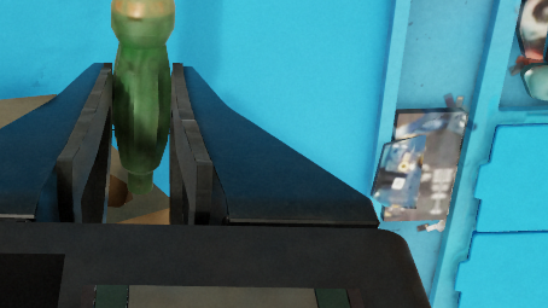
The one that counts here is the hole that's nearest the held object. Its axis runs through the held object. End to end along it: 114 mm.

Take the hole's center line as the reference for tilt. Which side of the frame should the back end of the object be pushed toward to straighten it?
Right
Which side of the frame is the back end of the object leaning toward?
Left
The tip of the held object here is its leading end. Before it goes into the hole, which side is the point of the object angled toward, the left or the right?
It's angled toward the right.
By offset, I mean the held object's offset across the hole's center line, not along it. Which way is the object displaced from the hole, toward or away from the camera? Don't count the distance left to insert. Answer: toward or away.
toward
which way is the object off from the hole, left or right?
right
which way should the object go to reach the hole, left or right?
left
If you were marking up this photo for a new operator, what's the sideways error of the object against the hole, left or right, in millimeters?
Right, 9.6 mm
